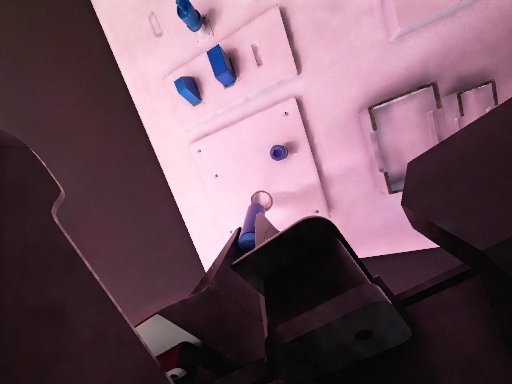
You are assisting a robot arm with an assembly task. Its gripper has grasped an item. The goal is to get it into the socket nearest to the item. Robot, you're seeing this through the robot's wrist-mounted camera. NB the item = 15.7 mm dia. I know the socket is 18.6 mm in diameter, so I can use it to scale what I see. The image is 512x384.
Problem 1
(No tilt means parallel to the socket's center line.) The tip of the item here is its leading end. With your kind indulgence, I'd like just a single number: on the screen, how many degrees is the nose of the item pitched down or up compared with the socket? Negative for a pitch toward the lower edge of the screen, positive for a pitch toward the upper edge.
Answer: +3°
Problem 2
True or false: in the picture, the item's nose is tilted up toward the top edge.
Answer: True
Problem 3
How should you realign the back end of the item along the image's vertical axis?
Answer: Tilt it up
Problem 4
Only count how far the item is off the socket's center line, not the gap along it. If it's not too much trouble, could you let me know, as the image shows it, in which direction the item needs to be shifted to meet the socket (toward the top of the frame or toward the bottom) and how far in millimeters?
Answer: Toward the top of the frame, 3 mm
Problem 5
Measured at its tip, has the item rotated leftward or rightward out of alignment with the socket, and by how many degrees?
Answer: Leftward, 12°
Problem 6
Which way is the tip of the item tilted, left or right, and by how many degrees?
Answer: Left, 12 degrees
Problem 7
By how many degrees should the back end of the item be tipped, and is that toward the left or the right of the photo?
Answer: 12°, toward the left.
